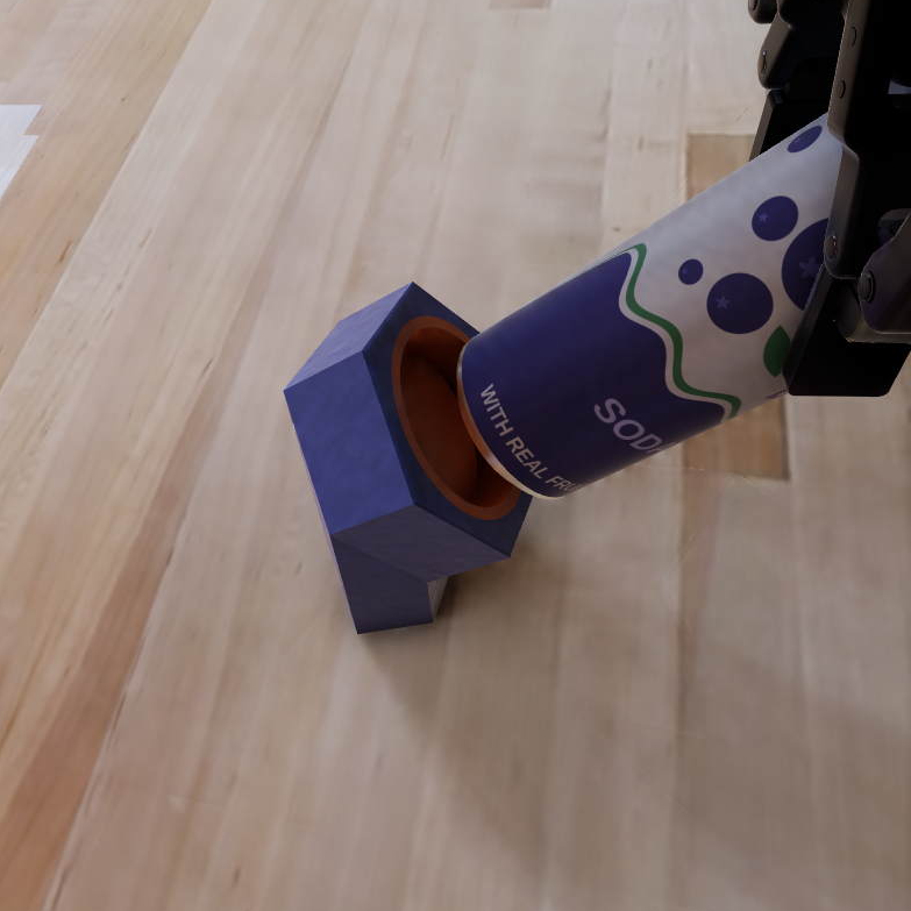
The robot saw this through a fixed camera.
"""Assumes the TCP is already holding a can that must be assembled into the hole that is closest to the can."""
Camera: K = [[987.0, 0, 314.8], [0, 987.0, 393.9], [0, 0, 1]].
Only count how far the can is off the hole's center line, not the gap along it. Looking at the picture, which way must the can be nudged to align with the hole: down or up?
Up
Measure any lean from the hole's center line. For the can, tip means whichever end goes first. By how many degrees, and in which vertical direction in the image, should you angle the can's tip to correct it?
6° up
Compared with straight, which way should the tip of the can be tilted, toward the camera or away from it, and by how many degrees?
Toward the camera, 3°
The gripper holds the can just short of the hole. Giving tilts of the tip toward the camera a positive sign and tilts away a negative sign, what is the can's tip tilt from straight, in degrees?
-3°
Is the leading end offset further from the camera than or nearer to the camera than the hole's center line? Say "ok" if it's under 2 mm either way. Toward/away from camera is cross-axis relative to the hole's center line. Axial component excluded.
Further
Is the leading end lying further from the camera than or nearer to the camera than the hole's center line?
Further
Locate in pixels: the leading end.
(508, 421)
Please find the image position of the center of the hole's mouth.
(461, 415)
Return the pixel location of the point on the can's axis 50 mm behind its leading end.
(652, 342)
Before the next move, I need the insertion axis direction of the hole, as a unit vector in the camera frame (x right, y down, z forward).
[-0.72, 0.35, 0.61]
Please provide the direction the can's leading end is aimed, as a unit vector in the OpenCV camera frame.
[-0.64, 0.43, 0.64]
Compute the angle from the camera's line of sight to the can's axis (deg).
59 deg
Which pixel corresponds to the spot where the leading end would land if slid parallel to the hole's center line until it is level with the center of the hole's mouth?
(490, 428)
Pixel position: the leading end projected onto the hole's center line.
(479, 407)
